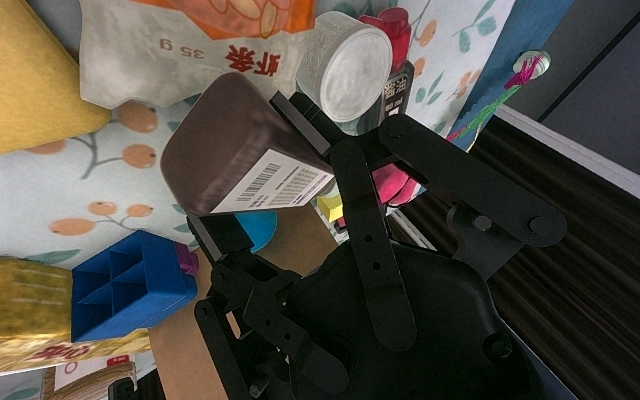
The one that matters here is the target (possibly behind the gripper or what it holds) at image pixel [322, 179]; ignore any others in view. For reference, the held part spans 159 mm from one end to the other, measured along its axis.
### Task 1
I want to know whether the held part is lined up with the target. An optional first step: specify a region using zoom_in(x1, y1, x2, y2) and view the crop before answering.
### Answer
zoom_in(210, 60, 400, 250)
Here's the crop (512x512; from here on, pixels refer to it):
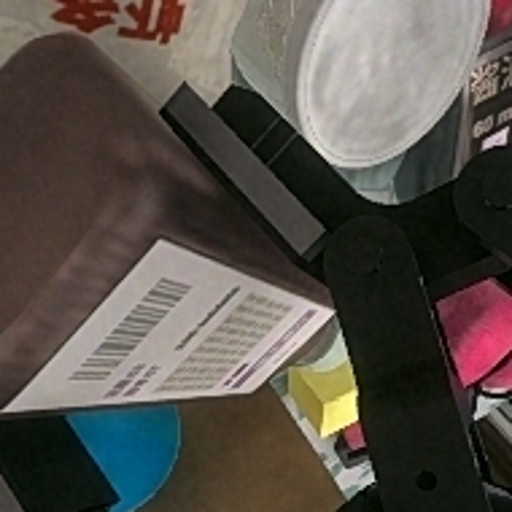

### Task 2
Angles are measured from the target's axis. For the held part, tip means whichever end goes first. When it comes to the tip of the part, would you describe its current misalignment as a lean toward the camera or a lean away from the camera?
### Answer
Away

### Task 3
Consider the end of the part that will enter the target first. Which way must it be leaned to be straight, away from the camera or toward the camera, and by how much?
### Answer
Toward the camera, 19°

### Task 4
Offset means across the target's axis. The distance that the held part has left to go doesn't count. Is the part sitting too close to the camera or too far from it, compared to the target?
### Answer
Too close

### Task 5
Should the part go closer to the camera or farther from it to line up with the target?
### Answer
Farther

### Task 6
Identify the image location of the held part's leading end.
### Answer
(297, 320)

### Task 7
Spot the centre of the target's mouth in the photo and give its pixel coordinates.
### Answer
(303, 322)

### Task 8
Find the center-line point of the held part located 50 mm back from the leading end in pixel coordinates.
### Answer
(252, 305)

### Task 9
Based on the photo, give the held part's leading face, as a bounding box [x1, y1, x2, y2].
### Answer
[261, 281, 334, 358]

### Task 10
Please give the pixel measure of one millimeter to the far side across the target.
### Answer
1.8

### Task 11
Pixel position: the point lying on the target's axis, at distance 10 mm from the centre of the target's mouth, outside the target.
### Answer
(289, 318)

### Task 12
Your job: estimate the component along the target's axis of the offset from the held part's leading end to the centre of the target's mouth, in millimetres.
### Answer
8.7 mm

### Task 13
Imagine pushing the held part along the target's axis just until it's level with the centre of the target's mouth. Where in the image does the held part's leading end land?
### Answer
(309, 324)
